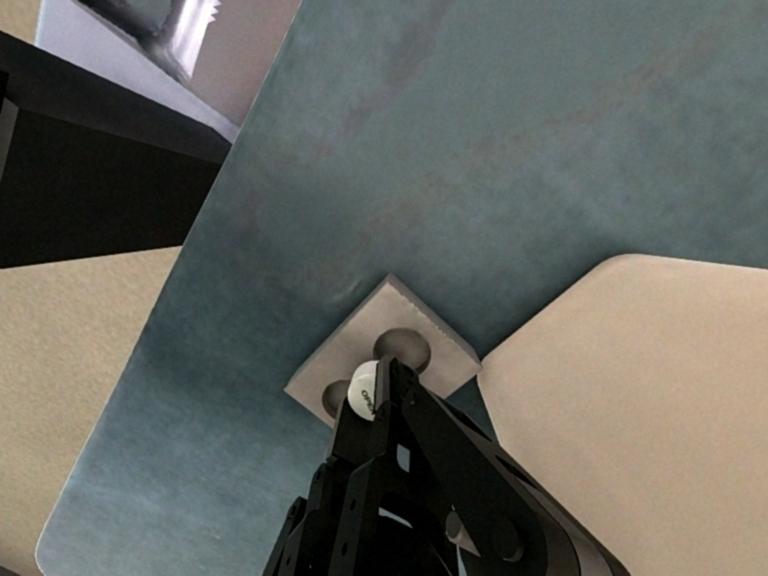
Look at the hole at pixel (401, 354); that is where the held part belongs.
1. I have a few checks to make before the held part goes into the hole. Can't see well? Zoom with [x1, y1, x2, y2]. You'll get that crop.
[310, 290, 470, 450]
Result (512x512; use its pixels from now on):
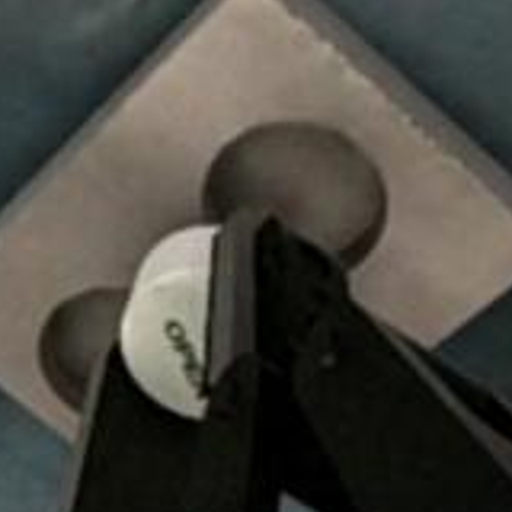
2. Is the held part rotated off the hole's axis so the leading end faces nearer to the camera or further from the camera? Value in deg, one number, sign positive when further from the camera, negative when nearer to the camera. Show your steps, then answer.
Leading end at (218, 299)
10 mm back along its center line: (210, 334)
If it were straight, that would be at (211, 335)
The difference has a component of 0.1 px nearer to the camera
At about 4.64 px/mm, that's 0.1 / 4.64 = 0.0 mm
Its tail end leans asin(0.0 / 10) = 0° that way
=> 0
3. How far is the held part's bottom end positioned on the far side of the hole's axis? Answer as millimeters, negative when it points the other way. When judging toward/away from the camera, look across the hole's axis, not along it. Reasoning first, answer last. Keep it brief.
Leading end at (218, 299), hole at (293, 205)
Gap along the axis ≈ 4.7 mm
Pushed straight in, it lands at (221, 283)
Its miss has a component of 87.3 px further from the camera
Scale that way ≈ 4.48 px/mm
Offset = 87.3 / 4.48 = 19.5 mm
=> +19.5
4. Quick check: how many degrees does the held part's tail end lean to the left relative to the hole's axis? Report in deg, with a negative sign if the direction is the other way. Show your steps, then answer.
Leading end at (218, 299)
10 mm back along its center line: (210, 334)
If it were straight, that would be at (211, 335)
The difference has a component of 1.3 px to the left
At about 5.55 px/mm, that's 1.3 / 5.55 = 0.2 mm
Its tail end leans asin(0.2 / 10) = 1° that way, so its leading end points to the right
=> +1
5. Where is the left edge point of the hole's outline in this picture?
(201, 193)
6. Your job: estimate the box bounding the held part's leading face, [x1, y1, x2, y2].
[136, 225, 302, 368]
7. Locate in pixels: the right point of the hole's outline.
(386, 218)
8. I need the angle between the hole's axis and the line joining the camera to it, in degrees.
31 degrees
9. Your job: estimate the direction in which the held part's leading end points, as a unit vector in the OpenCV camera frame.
[0.11, -0.27, 0.96]
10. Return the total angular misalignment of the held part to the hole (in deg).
1 degree
